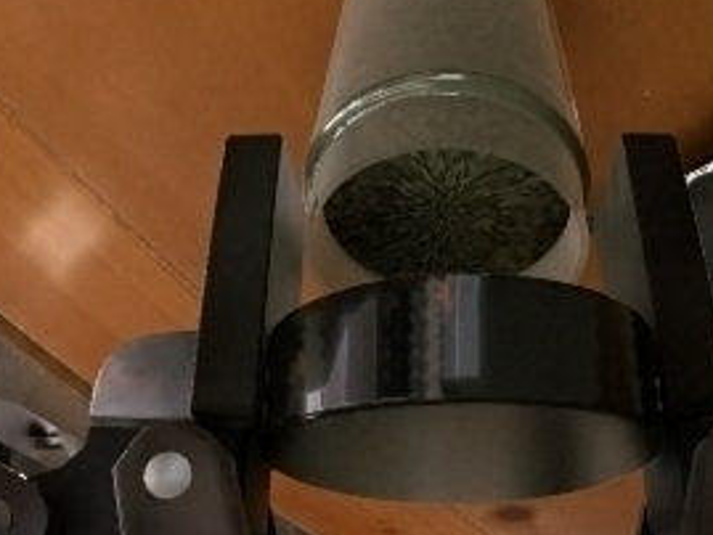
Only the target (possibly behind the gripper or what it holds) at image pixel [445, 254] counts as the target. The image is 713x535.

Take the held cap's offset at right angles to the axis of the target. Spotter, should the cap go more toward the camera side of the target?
No
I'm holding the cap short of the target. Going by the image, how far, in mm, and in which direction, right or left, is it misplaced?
1.9 mm, right
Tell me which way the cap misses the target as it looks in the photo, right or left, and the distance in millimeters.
Right, 1.9 millimeters
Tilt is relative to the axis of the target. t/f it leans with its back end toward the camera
false
